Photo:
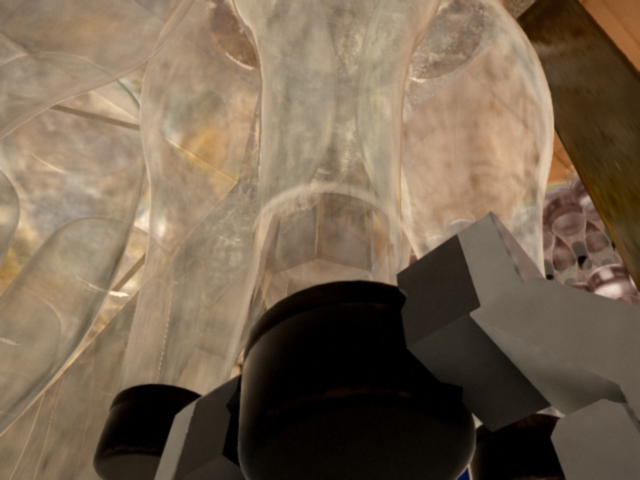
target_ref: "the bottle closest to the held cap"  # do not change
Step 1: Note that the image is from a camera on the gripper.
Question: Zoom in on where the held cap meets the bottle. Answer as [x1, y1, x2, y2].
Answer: [110, 90, 500, 480]
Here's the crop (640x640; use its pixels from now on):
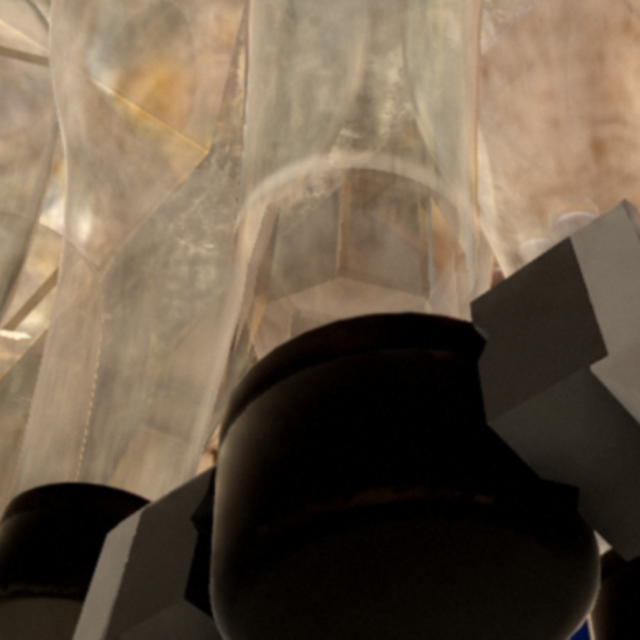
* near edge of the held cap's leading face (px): (390, 308)
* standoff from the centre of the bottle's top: 12 mm
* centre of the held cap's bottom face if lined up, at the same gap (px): (347, 452)
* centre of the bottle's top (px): (351, 351)
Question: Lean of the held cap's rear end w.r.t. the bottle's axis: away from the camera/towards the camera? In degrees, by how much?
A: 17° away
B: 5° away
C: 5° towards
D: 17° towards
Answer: C
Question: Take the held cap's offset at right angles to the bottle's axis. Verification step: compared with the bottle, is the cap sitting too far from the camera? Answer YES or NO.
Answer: NO
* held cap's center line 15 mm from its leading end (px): (405, 584)
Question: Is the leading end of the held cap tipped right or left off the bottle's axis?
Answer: left
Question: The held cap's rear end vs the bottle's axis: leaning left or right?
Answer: right
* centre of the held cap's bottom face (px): (387, 432)
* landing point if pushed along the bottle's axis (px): (387, 331)
